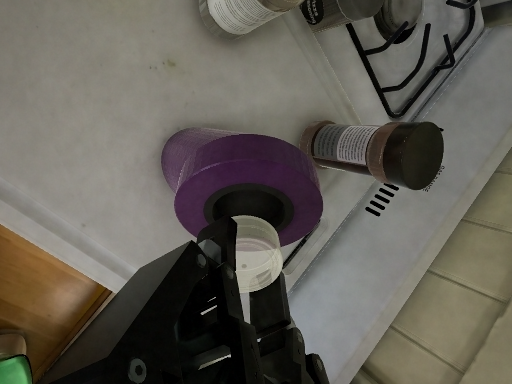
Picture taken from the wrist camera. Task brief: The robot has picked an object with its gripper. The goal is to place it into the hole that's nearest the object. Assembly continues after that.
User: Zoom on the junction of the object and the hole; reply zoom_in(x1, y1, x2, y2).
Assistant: zoom_in(190, 160, 330, 300)
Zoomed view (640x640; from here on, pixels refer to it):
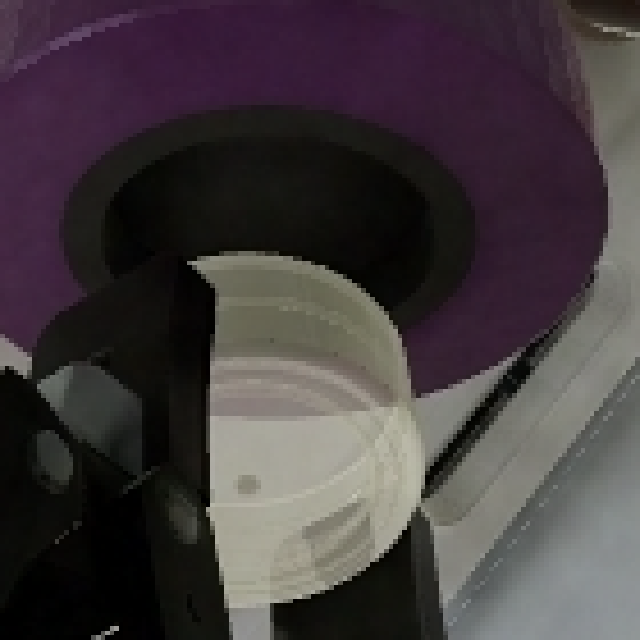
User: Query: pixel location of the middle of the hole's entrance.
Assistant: (269, 247)
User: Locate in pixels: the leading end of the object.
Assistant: (241, 388)
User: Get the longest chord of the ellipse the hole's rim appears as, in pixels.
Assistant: 337
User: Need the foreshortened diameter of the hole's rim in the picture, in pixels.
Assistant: 206
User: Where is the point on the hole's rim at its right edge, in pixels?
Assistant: (437, 250)
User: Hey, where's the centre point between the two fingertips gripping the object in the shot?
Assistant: (248, 409)
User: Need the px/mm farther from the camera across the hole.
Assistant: 4.3
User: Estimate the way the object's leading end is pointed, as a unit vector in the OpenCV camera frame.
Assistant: [-0.07, -0.53, 0.85]
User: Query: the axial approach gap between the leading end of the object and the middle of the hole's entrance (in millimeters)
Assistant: 23
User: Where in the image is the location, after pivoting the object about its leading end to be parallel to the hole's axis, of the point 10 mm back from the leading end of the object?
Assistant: (240, 456)
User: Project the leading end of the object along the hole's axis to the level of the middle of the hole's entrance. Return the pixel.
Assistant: (245, 250)
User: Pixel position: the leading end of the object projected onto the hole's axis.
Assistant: (268, 384)
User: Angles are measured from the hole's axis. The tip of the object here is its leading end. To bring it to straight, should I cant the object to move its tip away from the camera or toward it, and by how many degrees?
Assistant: Tip toward the camera, 17°
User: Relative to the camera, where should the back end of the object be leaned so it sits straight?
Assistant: Away from the camera
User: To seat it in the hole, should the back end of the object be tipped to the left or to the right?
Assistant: left
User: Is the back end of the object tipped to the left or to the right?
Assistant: right
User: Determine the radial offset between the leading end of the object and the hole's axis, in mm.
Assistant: 4
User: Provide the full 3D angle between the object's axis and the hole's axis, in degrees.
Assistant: 17
